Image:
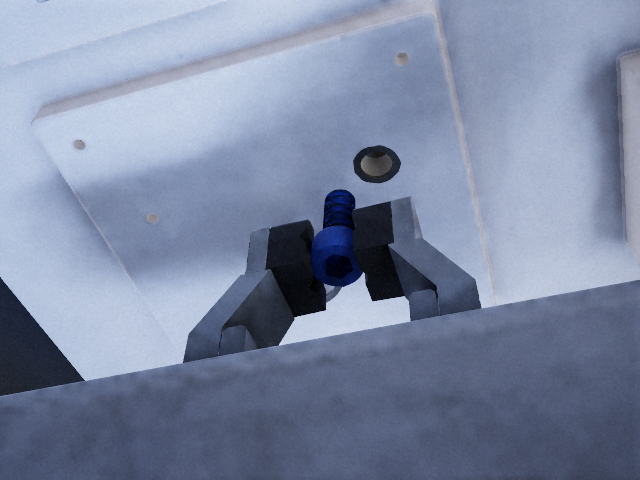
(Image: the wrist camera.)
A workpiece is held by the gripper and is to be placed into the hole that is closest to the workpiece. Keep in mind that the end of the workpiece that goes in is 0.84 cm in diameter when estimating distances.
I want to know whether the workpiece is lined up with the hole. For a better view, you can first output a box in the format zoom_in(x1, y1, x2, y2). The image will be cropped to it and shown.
zoom_in(260, 120, 430, 290)
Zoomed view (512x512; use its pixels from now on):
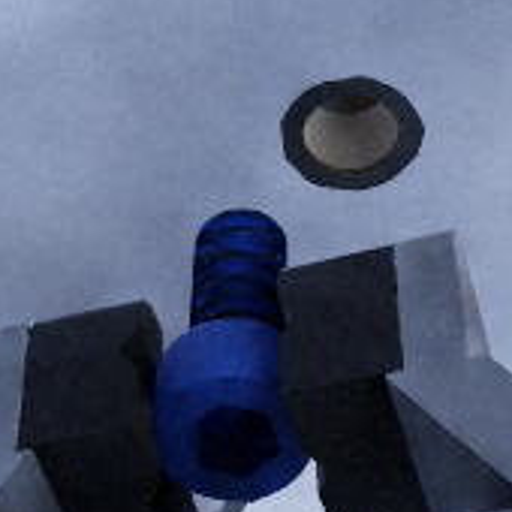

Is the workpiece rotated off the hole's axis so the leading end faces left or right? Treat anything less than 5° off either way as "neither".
neither

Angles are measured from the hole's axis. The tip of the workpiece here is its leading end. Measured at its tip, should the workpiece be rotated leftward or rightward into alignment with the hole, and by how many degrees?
Leftward, 2°

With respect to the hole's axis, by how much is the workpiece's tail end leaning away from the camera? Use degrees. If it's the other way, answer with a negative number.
-4

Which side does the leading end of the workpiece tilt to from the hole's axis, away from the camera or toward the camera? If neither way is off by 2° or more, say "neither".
Away

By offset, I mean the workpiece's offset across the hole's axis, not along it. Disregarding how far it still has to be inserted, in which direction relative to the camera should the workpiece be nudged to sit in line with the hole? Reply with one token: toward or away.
toward

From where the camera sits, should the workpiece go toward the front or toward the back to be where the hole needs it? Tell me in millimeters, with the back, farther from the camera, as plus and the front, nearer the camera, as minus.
-3 mm

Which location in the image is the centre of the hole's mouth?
(351, 135)

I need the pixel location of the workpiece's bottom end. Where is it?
(241, 244)

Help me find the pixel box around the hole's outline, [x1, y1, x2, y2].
[303, 95, 399, 174]

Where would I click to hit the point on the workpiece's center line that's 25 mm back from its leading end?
(227, 418)

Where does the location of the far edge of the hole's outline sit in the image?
(351, 175)

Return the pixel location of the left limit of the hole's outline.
(302, 137)

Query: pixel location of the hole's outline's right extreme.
(399, 134)

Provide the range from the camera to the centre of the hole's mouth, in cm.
19.8 cm

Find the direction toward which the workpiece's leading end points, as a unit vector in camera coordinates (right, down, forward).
[0.07, -0.60, 0.80]

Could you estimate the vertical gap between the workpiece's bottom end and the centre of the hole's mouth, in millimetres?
12 mm

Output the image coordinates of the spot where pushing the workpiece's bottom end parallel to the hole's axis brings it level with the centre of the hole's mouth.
(241, 168)

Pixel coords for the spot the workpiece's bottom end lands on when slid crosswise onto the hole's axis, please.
(355, 210)
